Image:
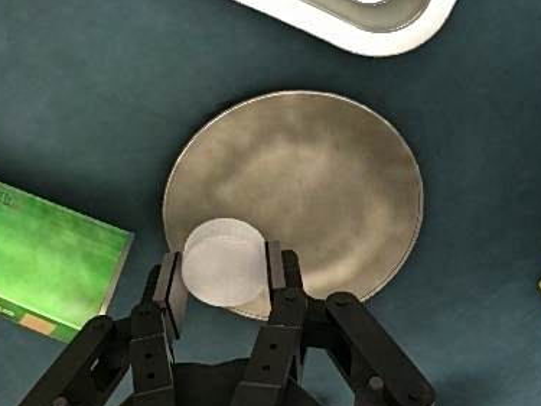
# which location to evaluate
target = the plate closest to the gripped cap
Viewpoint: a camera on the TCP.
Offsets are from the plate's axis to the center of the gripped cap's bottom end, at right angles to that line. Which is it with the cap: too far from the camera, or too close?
Too far from the camera, 5.0 mm.
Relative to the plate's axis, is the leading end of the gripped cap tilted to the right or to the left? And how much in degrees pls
right, 1°
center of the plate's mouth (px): (296, 223)
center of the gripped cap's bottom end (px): (226, 254)
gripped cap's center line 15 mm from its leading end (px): (224, 272)
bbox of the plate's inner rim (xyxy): [167, 97, 419, 319]
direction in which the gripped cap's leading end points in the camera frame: [0.11, -0.50, 0.86]
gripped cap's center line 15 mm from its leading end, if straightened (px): (224, 273)
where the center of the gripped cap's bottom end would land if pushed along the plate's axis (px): (226, 236)
